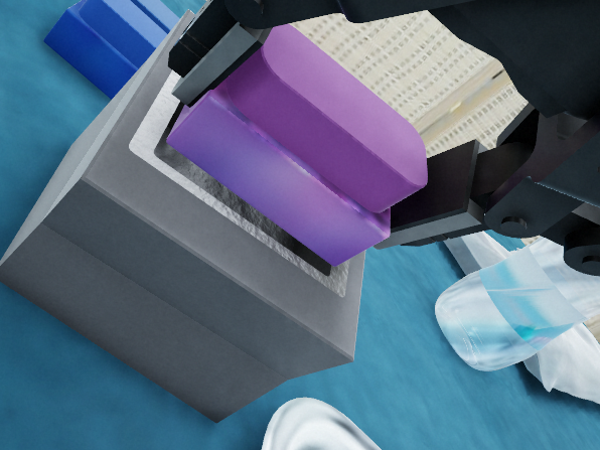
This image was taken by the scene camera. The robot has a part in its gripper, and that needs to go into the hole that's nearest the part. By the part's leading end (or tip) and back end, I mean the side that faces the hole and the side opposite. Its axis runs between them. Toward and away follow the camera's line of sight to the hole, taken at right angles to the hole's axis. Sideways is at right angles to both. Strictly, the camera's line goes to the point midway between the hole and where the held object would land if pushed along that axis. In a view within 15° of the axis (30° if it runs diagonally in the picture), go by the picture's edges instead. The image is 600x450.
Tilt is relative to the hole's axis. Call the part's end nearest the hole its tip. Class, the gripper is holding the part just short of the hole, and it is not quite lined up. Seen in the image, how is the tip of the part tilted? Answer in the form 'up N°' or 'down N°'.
down 2°
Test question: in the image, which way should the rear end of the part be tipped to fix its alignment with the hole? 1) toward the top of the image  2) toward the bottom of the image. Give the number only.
2
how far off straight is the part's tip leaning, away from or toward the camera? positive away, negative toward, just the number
-4°
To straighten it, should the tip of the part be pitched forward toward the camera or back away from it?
The tip should be pitched back away from the camera.
